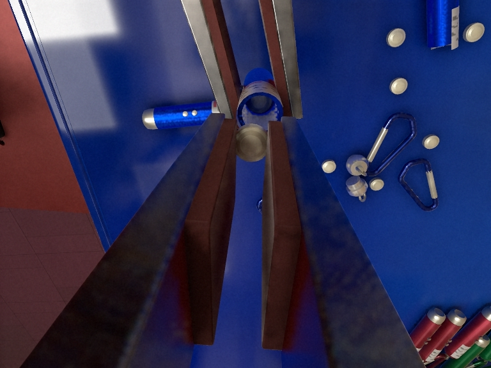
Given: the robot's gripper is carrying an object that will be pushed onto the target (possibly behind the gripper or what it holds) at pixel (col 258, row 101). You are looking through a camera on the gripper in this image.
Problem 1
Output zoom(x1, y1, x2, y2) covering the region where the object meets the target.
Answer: zoom(200, 60, 300, 160)
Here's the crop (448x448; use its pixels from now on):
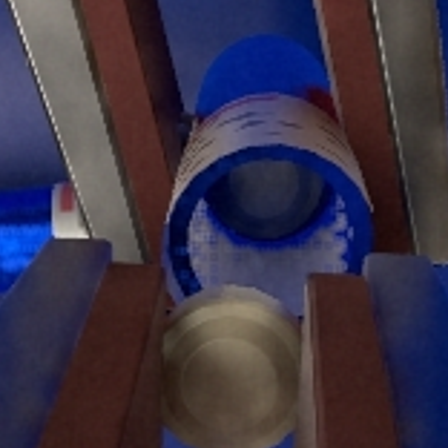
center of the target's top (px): (264, 187)
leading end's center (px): (231, 363)
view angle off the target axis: 14°
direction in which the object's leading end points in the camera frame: [0.05, -0.44, 0.90]
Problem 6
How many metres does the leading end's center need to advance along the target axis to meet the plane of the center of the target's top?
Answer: Can't tell exactly from nearly end-on: about 0.0280 to 0.0390 m. A side view would settle it.
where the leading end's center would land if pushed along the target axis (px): (241, 213)
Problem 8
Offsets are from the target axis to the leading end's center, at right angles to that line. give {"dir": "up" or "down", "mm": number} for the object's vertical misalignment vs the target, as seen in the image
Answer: {"dir": "down", "mm": 2.0}
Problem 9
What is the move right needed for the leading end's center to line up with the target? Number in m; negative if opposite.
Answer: +0.0017
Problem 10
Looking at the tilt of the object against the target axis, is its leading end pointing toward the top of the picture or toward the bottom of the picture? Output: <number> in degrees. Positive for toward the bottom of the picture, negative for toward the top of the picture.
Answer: +3
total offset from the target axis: 0.0026 m
